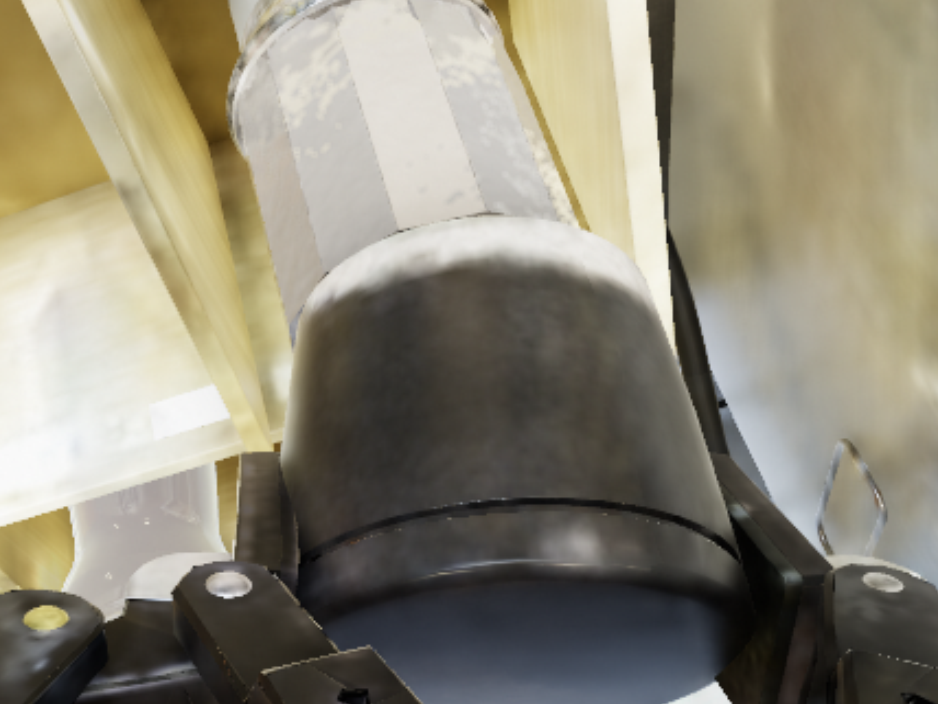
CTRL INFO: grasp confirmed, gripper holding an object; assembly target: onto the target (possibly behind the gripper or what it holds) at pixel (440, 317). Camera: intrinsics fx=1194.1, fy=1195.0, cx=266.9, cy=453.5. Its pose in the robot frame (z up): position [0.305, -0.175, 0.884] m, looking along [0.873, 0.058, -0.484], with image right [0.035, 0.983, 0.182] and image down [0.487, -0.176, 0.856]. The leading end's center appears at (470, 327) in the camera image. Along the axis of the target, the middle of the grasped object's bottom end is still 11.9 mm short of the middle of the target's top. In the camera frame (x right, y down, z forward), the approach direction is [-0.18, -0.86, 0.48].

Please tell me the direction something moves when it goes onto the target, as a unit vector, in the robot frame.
[0.00, 0.00, -1.00]
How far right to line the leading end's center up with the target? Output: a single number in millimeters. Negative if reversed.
-4.0
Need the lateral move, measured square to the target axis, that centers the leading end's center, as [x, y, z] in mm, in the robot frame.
[13.9, -0.2, 0.0]
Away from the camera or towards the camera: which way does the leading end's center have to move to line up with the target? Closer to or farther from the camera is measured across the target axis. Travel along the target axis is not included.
away
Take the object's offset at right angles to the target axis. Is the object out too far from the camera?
No
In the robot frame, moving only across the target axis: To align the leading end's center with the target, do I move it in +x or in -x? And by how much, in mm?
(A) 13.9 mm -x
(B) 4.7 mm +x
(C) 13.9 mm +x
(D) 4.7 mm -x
C
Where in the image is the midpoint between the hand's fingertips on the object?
(471, 506)
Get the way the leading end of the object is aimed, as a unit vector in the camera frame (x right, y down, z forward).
[0.01, -0.87, 0.48]
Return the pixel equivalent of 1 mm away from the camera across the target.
3.4
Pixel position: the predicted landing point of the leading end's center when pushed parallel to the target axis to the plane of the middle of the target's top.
(449, 262)
